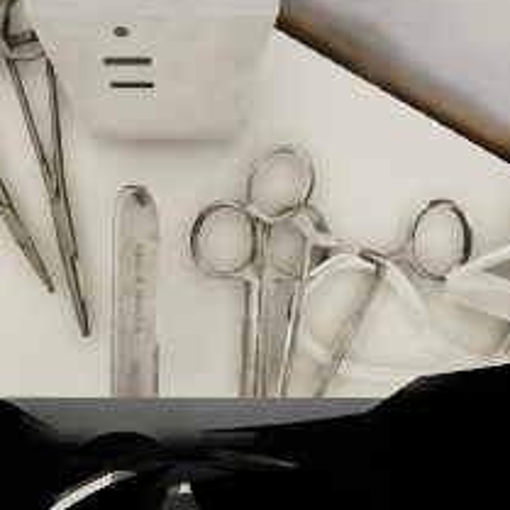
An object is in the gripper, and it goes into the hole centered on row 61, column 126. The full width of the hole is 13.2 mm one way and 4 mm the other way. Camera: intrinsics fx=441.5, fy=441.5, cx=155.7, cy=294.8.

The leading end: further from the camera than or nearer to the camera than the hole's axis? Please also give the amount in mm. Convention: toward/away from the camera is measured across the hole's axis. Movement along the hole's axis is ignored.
Nearer, 3 mm

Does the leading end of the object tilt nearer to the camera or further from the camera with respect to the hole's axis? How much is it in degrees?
Further, 4.4°

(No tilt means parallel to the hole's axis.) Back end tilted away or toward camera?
toward

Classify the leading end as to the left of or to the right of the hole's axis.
Right

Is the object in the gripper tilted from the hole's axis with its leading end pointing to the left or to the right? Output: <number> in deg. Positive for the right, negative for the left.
-0.8

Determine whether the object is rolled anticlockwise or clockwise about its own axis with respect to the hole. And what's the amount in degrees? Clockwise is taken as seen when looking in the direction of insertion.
Clockwise, 18.5°
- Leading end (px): (137, 187)
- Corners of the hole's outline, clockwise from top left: (101, 57), (151, 57), (151, 65), (103, 65)
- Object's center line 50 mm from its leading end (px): (134, 381)
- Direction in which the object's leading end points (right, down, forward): [0.01, -1.00, 0.09]
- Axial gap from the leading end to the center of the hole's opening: 34 mm
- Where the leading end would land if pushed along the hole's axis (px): (141, 57)
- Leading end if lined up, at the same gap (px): (123, 188)
